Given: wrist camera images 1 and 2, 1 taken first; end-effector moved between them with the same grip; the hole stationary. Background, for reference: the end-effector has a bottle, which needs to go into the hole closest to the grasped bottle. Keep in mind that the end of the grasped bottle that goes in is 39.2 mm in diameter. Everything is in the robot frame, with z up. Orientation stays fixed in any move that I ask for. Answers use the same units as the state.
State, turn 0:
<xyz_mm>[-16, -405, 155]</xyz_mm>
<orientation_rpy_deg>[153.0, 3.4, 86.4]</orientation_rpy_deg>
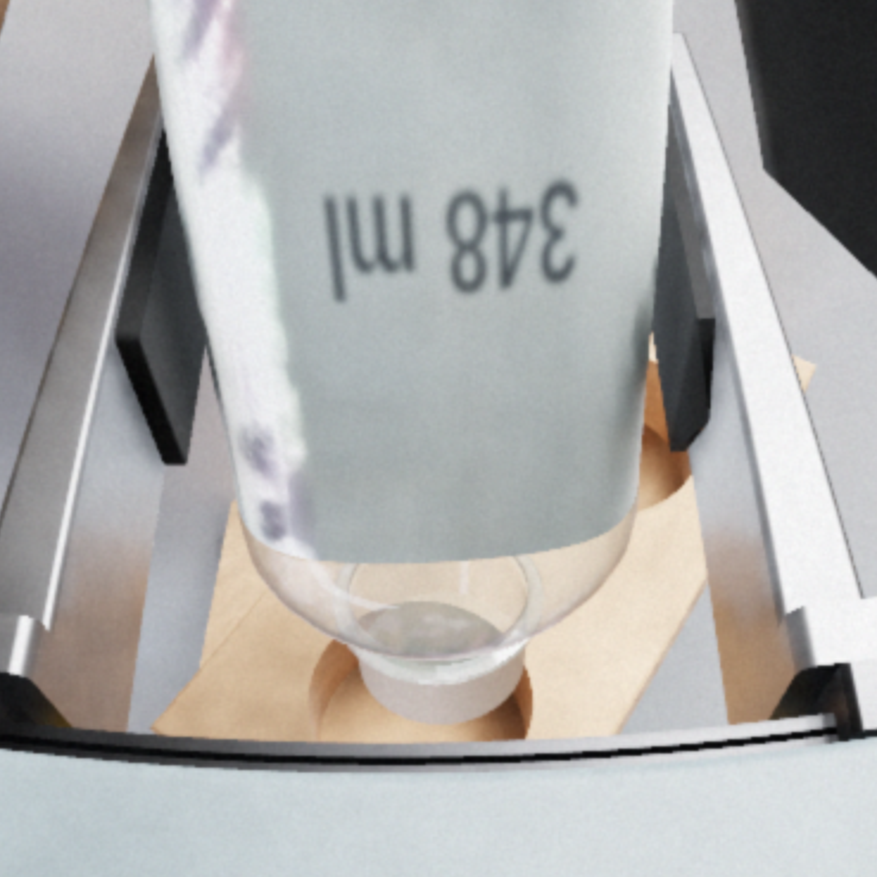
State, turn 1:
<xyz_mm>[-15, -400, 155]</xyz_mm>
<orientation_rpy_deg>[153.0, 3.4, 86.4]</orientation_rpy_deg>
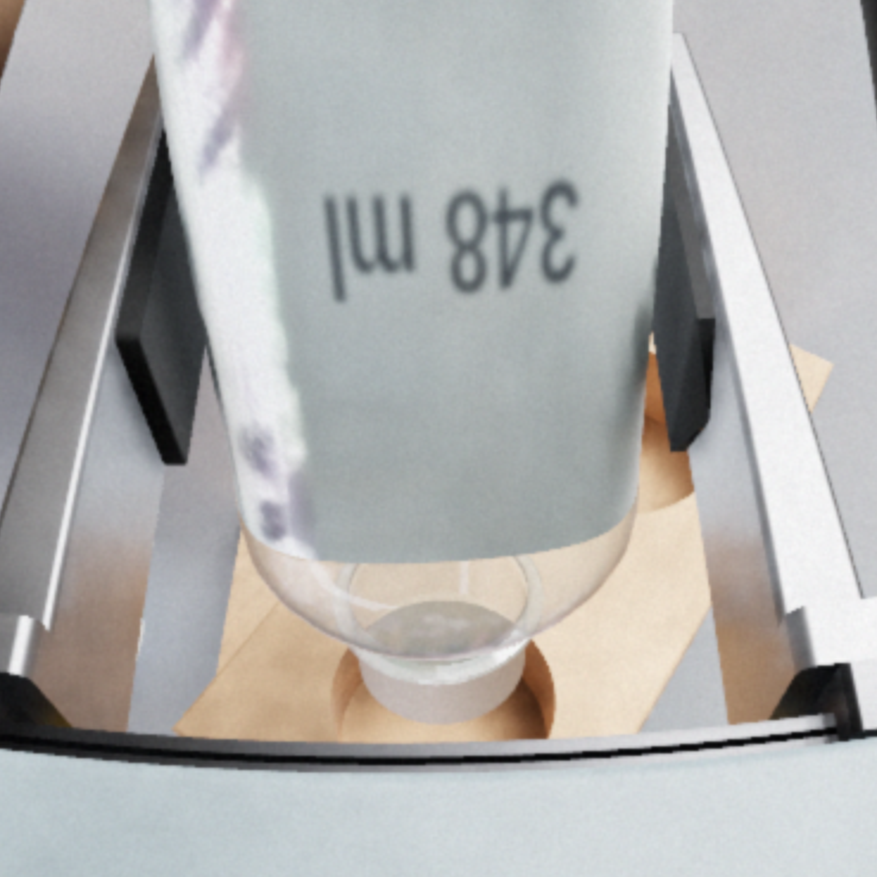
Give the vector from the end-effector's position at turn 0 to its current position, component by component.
[1, 5, 0]
